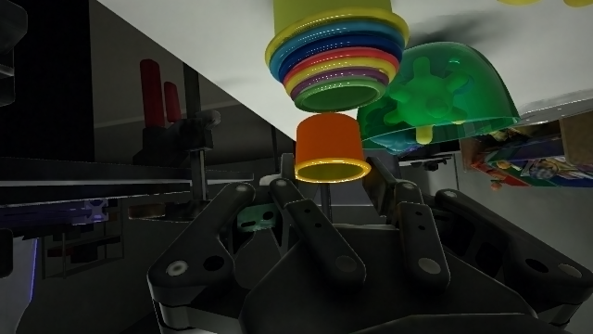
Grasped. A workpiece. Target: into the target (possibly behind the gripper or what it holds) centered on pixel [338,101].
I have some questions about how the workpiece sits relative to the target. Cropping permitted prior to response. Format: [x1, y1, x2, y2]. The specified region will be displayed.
[240, 50, 400, 210]
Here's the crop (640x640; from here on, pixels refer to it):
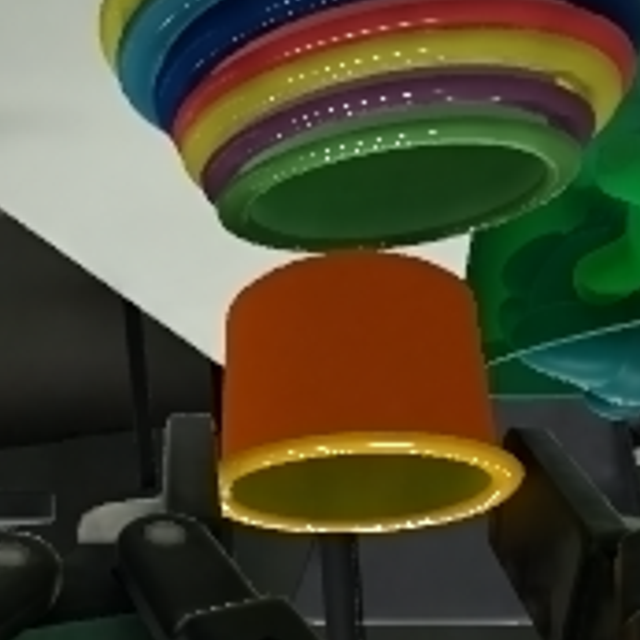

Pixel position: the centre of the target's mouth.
(395, 204)

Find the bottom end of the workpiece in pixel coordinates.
(348, 303)

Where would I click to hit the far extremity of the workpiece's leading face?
(355, 350)

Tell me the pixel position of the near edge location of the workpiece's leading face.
(341, 245)

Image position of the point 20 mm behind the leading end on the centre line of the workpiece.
(354, 414)

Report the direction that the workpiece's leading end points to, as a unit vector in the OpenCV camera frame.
[-0.01, -0.95, 0.30]

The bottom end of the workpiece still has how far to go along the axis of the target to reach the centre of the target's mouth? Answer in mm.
10.8 mm

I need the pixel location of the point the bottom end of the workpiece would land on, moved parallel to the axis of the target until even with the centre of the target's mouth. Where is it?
(342, 241)

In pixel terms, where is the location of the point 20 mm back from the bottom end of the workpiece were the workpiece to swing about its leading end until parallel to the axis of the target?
(360, 420)

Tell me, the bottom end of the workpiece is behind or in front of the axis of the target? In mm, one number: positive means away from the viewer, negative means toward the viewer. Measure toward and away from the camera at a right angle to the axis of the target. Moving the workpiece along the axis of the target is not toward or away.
16.6

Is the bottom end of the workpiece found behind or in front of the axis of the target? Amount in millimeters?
16.6 mm behind

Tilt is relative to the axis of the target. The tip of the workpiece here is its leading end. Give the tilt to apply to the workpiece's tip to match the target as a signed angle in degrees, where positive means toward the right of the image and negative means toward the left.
-2°

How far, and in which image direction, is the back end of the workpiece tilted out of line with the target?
2° to the left

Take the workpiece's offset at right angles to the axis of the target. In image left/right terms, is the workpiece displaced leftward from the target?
Yes

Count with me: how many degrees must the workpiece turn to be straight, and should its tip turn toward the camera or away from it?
14 degrees, toward the camera.

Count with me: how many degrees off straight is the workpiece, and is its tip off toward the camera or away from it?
14 degrees, away from the camera.
